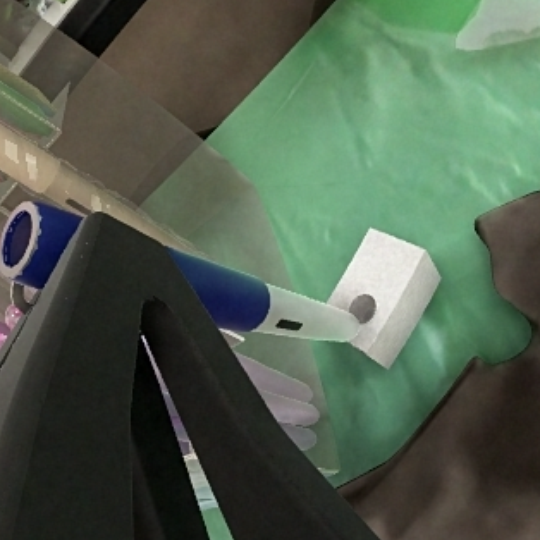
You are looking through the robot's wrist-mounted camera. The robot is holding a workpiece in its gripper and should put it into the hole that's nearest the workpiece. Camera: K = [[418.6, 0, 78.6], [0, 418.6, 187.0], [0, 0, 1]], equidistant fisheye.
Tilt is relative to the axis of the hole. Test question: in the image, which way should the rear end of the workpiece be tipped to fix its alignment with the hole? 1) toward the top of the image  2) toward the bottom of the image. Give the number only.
1

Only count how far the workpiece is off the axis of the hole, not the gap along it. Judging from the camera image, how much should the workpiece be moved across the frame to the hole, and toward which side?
7.4 mm toward the right

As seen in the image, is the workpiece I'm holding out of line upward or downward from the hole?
downward

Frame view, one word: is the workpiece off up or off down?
down
